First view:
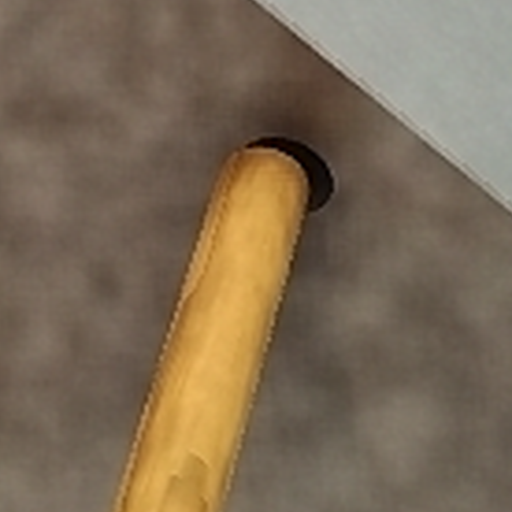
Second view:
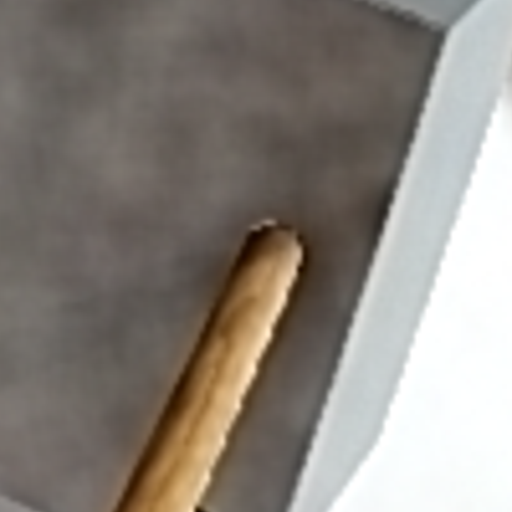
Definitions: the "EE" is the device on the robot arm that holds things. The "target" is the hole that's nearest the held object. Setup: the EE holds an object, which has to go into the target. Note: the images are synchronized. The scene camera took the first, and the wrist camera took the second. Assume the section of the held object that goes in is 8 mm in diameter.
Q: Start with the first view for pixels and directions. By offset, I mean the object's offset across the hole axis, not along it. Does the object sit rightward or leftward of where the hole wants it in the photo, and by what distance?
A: Leftward, 1.5 mm

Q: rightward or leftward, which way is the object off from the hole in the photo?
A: leftward

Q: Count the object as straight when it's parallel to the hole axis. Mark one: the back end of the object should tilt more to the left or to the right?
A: left

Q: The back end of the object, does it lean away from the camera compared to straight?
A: No

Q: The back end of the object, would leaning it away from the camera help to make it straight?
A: Yes

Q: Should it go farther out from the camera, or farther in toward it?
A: Farther out from the camera, 0.7 mm.

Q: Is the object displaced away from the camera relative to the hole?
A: No
